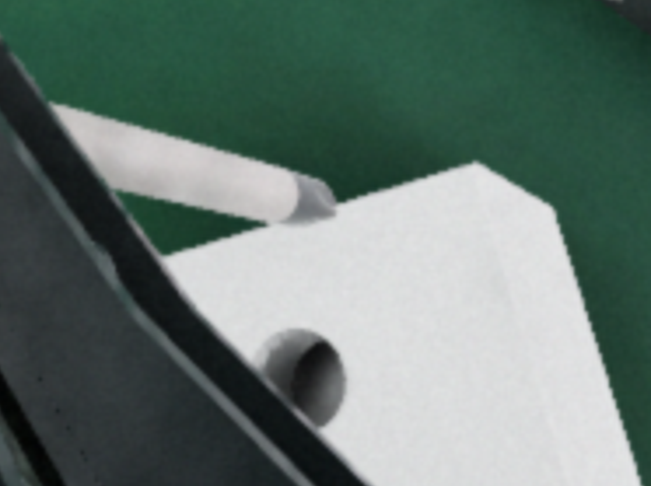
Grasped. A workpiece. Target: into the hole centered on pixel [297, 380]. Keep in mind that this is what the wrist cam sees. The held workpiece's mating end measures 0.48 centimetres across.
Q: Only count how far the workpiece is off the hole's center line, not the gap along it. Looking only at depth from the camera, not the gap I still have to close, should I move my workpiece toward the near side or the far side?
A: Toward the far side.
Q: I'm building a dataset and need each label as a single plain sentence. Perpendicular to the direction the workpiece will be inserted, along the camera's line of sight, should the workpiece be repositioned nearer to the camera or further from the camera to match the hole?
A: It should be repositioned further from the camera.
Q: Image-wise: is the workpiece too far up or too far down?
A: Too far up
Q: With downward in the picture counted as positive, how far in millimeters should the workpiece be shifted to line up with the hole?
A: +16.8 mm
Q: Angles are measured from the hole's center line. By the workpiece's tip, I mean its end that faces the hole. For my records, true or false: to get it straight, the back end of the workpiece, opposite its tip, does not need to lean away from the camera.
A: True
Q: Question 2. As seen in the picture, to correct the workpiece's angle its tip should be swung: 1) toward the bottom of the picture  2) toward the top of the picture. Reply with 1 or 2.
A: 1
